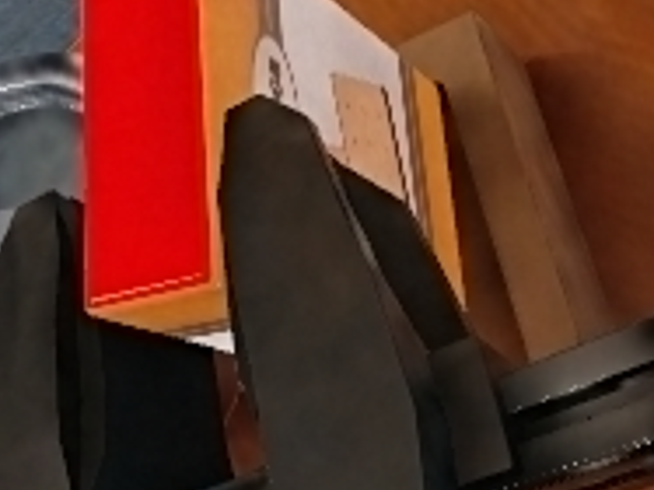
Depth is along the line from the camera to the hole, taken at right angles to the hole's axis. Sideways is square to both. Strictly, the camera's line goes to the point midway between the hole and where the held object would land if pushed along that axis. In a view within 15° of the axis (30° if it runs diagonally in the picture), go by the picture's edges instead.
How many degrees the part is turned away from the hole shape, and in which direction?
9° clockwise
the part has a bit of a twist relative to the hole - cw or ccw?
cw
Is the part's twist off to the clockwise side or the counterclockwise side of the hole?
clockwise
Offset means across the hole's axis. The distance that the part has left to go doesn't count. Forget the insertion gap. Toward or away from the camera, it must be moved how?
Toward the camera
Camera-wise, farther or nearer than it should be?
Farther
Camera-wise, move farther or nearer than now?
Nearer
